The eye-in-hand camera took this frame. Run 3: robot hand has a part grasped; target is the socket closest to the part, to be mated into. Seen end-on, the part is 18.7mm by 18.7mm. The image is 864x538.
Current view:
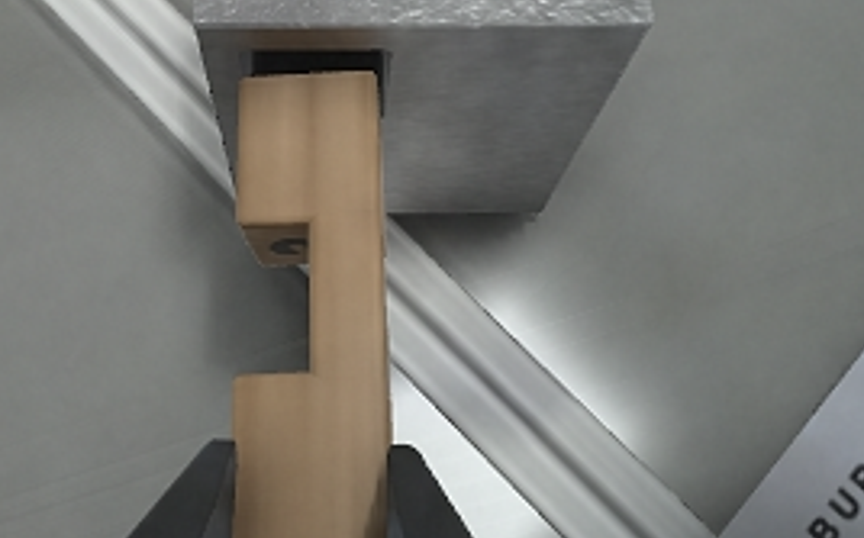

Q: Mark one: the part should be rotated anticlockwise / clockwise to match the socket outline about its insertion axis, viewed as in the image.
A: clockwise
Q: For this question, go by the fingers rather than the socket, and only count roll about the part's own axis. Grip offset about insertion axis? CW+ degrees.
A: -5°
